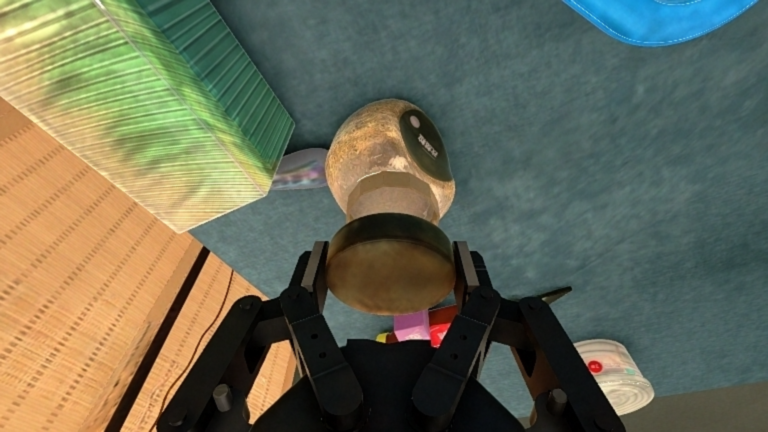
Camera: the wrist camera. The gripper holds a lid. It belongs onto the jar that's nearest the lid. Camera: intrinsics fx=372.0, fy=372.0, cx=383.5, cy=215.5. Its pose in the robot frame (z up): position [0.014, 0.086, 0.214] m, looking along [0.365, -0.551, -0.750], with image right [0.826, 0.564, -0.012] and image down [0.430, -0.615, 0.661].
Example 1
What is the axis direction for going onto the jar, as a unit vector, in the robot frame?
[0.00, 0.00, -1.00]
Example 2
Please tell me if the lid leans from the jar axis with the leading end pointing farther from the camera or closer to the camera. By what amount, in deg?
closer, 4°
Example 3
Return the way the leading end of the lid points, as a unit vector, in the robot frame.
[-0.03, 0.06, -1.00]
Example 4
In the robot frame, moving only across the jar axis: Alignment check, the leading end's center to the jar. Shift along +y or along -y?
-y
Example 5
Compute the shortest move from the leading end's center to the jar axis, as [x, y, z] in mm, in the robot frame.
[6.6, -7.2, 0.0]
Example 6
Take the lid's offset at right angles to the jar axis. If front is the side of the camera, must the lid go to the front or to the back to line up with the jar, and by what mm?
To the back, 10 mm.
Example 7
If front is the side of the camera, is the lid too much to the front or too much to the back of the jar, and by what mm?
Too much to the front, 10 mm.
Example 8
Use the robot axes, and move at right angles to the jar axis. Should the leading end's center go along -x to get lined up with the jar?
no
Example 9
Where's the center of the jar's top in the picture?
(392, 222)
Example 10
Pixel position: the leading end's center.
(390, 255)
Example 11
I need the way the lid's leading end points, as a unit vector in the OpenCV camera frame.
[0.02, -0.71, 0.71]
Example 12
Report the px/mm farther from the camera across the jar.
1.2
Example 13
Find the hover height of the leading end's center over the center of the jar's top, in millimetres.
36 mm
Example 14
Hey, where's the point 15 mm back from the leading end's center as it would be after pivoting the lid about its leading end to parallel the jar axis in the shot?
(390, 277)
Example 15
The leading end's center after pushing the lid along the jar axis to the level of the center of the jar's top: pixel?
(390, 210)
